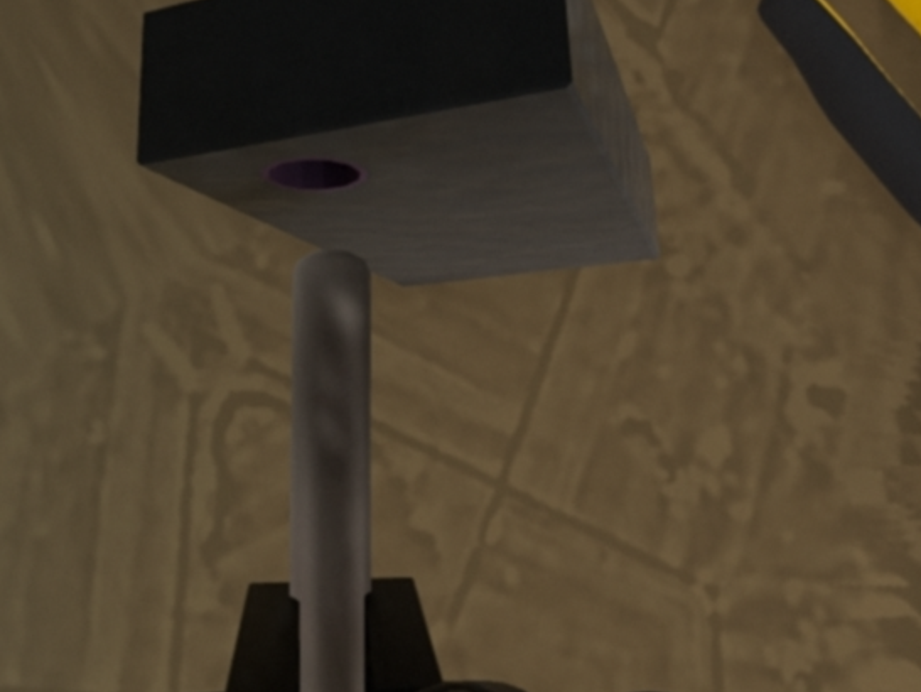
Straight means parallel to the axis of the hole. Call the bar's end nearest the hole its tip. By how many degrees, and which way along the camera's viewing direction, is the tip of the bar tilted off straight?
7.0° toward the camera

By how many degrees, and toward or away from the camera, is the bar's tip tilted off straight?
7.0 degrees, toward the camera.

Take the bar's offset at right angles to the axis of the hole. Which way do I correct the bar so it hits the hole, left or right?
left

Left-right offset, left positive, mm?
-2.4 mm

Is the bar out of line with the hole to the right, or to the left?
right

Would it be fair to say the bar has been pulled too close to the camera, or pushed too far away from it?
pushed
